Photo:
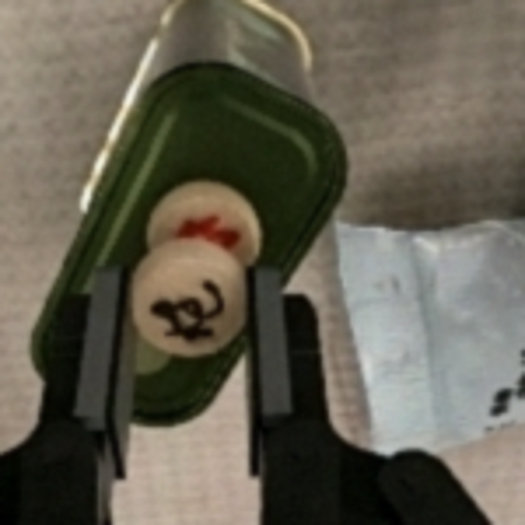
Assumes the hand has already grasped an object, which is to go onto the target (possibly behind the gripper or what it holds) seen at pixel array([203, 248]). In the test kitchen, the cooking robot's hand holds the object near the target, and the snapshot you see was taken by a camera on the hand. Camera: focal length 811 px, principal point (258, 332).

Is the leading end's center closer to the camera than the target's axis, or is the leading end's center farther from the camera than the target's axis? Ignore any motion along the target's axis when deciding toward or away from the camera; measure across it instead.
Farther
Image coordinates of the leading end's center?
(190, 285)
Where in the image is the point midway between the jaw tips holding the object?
(188, 320)
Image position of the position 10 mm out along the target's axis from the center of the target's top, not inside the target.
(202, 270)
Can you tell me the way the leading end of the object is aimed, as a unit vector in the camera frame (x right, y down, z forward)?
[-0.04, -0.55, 0.83]
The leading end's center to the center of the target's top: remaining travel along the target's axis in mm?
7.6 mm
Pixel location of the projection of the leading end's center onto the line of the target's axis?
(203, 265)
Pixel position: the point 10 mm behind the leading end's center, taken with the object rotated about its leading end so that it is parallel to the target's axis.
(188, 310)
